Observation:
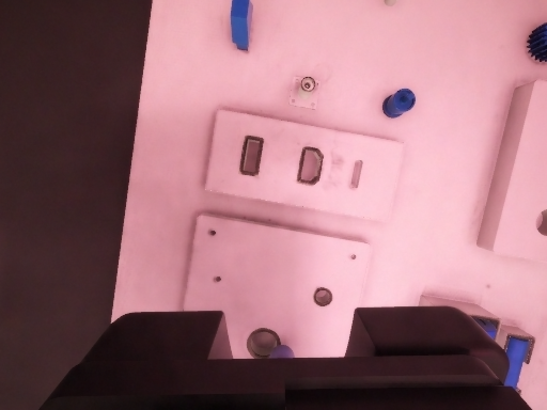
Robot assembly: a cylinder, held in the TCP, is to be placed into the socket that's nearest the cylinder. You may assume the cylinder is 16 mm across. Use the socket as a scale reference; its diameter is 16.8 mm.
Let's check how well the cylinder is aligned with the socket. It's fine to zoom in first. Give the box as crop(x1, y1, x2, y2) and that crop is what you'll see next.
crop(220, 290, 340, 410)
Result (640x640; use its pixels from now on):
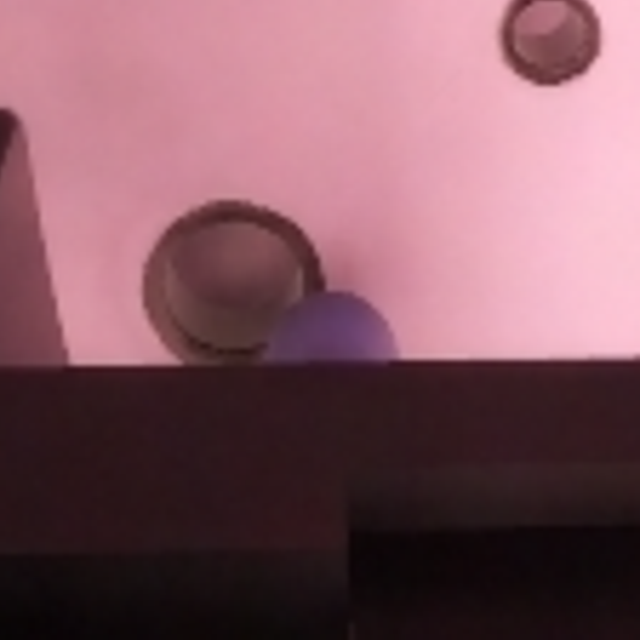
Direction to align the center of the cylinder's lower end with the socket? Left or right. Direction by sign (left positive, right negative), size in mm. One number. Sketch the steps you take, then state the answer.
Leading end at (332, 364), socket at (233, 287)
Gap along the axis ≈ 6.7 mm
Pushed straight in, it lands at (330, 328)
Its miss has a component of 95.9 px right
Scale that way ≈ 8.21 px/mm
Offset = 95.9 / 8.21 = 11.7 mm
Answer: 11.7
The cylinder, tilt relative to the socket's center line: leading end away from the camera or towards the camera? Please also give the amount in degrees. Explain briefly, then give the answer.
Leading end at (332, 364)
10 mm back along its center line: (334, 389)
If it were straight, that would be at (336, 423)
The difference has a component of 30.4 px towards the camera
At about 8.52 px/mm, that's 30.4 / 8.52 = 3.6 mm
Its back end leans asin(3.6 / 10) = 21° that way, so its leading end points away from the camera
Answer: away, 21°
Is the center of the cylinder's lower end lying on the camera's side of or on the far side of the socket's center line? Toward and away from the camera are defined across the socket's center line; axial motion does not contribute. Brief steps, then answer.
Leading end at (332, 364), socket at (233, 287)
Gap along the axis ≈ 6.7 mm
Pushed straight in, it lands at (330, 328)
Its miss has a component of 42.2 px away from the camera
Scale that way ≈ 7.79 px/mm
Offset = 42.2 / 7.79 = 5.4 mm
Answer: far side
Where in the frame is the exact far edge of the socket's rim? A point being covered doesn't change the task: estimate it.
(234, 354)
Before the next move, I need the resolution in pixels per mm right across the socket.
8.2
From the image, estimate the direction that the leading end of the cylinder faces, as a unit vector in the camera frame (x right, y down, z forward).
[0.01, 0.27, 0.96]
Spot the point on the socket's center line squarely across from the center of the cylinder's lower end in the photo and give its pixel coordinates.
(232, 322)
